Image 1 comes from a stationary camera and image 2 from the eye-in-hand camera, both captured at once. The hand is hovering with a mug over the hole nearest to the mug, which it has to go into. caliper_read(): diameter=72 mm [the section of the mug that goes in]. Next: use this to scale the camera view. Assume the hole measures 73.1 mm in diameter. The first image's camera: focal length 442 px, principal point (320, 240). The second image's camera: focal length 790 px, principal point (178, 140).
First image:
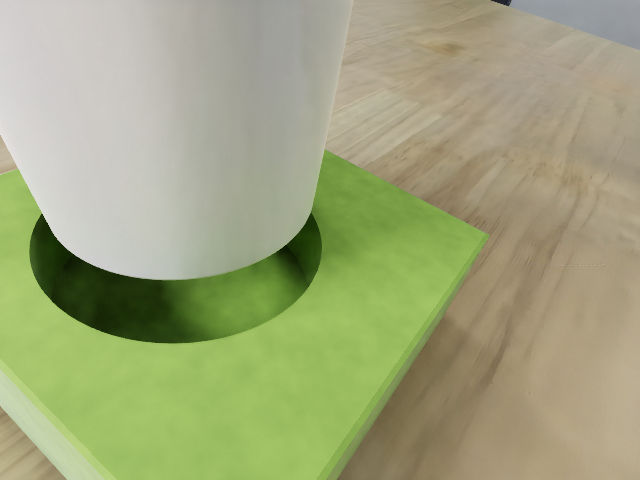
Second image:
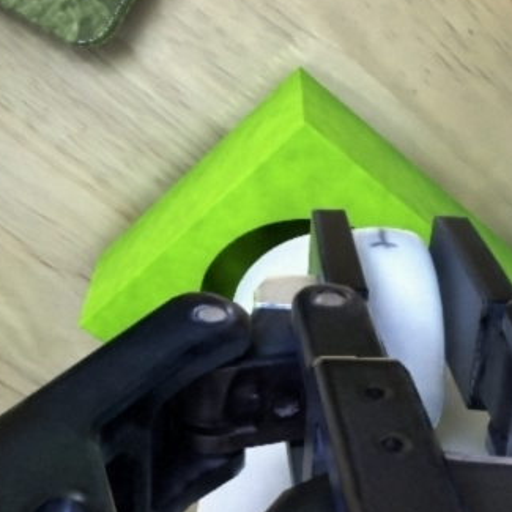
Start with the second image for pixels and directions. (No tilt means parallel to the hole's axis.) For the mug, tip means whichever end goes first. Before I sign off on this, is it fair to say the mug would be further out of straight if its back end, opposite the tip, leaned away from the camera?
No

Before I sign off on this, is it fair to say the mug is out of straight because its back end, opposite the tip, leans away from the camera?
No

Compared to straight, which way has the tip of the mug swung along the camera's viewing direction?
Away from the camera

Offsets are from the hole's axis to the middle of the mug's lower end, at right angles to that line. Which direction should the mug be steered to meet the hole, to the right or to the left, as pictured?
It should be steered to the left.

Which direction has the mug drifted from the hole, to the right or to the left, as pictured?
It has drifted to the right.
